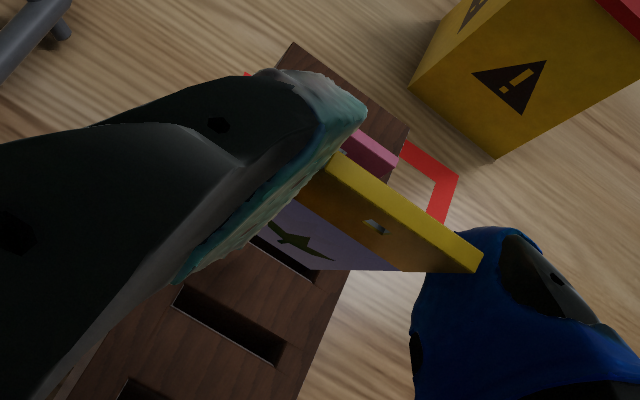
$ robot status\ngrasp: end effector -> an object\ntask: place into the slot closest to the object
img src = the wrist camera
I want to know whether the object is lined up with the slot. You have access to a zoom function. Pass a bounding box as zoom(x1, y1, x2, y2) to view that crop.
zoom(130, 0, 520, 390)
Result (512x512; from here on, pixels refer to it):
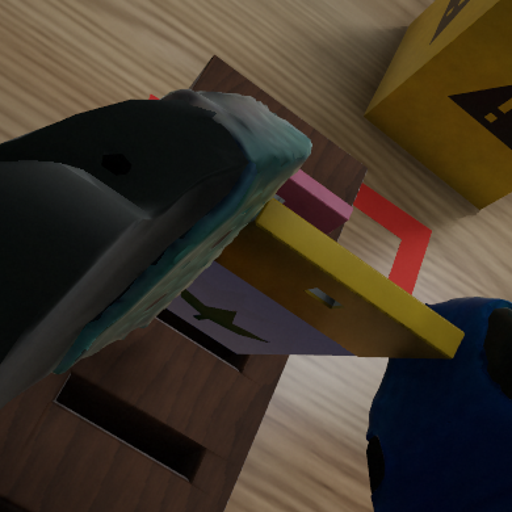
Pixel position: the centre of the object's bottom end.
[187, 312]
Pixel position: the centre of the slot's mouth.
[186, 319]
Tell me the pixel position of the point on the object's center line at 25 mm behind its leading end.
[223, 305]
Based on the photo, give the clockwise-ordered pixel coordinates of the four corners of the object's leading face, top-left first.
[136, 269], [245, 340], [237, 354], [127, 283]
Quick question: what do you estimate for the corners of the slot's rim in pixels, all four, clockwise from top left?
[132, 266], [252, 344], [240, 370], [116, 292]
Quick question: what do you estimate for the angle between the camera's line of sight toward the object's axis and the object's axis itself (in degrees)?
14°
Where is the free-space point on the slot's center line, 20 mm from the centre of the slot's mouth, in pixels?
[231, 287]
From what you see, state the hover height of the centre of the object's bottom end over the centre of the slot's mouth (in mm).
1.8 mm
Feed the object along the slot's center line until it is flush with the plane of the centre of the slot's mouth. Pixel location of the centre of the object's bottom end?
[183, 315]
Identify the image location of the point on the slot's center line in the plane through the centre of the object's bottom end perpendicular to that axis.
[190, 316]
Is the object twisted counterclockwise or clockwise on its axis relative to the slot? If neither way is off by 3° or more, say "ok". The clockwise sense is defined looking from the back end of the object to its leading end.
ok
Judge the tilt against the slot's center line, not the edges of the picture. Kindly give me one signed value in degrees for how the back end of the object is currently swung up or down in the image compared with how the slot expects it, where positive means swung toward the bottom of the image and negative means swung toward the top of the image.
+15°
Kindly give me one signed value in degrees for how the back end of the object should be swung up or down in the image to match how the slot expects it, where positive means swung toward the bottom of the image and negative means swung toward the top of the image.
-15°
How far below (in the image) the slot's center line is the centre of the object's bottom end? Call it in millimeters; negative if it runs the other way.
-0.7
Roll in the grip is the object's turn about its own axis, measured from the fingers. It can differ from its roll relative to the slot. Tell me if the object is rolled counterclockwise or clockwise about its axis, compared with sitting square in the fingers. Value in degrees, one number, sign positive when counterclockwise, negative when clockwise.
0
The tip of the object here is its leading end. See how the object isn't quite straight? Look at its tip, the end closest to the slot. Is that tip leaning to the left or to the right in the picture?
Right
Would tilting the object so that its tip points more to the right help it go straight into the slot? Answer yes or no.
no
